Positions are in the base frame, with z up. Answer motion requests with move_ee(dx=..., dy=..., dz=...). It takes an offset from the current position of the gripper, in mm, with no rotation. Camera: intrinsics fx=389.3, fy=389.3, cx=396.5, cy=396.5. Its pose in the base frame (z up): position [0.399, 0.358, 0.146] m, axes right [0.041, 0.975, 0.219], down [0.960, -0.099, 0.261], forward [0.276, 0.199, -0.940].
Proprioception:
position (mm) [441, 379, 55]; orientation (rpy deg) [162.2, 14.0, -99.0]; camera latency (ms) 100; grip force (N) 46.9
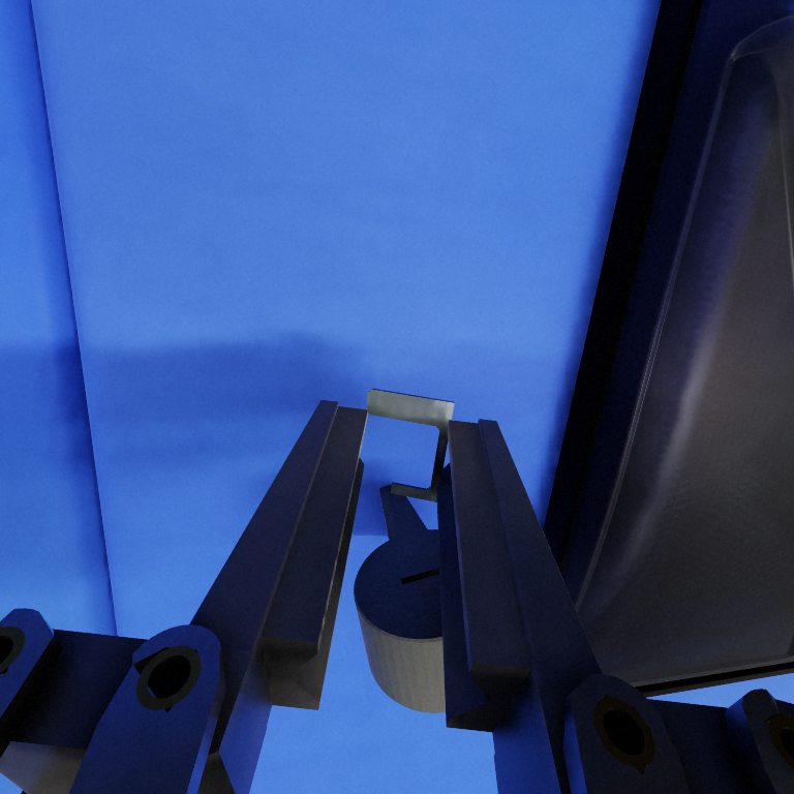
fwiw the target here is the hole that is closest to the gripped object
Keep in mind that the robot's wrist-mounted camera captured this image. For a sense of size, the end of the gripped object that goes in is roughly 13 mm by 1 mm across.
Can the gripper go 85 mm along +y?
move_ee(dx=0, dy=85, dz=0)
